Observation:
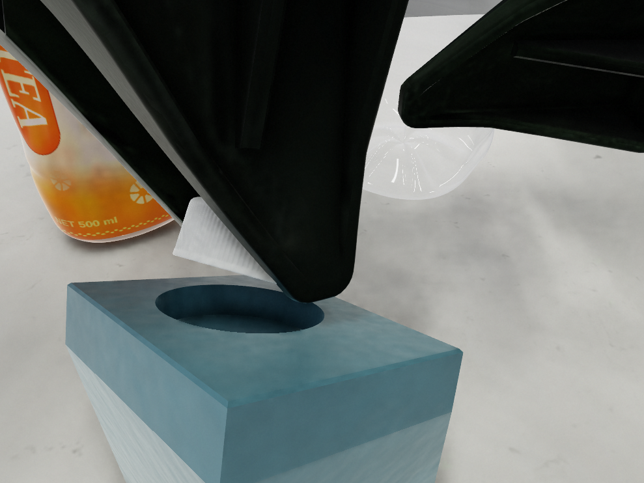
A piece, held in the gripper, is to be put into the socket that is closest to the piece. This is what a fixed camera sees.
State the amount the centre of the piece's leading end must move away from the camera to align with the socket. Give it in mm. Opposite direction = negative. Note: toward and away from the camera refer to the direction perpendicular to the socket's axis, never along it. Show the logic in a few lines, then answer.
Leading end at (245, 275), socket at (243, 306)
Gap along the axis ≈ 6.6 mm
Pushed straight in, it lands at (242, 304)
Its miss has a component of 1.2 px farther from the camera
Scale that way ≈ 1.31 px/mm
Offset = 1.2 / 1.31 = 0.9 mm
Answer: -0.9
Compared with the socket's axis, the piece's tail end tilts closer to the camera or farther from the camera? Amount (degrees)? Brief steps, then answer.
Leading end at (245, 275)
10 mm back along its center line: (258, 229)
If it were straight, that would be at (250, 228)
The difference has a component of 1.6 px farther from the camera
At about 0.71 px/mm, that's 1.6 / 0.71 = 2.3 mm
Its tail end leans asin(2.3 / 10) = 13° that way, so its leading end points closer to the camera
Answer: farther, 13°
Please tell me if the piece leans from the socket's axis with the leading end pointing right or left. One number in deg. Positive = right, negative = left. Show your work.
Leading end at (245, 275)
10 mm back along its center line: (258, 229)
If it were straight, that would be at (250, 228)
The difference has a component of 8.6 px right
At about 4.89 px/mm, that's 8.6 / 4.89 = 1.8 mm
Its tail end leans asin(1.8 / 10) = 10° that way, so its leading end points left
Answer: -10
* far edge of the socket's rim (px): (245, 286)
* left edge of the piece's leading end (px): (172, 254)
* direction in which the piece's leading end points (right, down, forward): [-0.27, 0.96, -0.04]
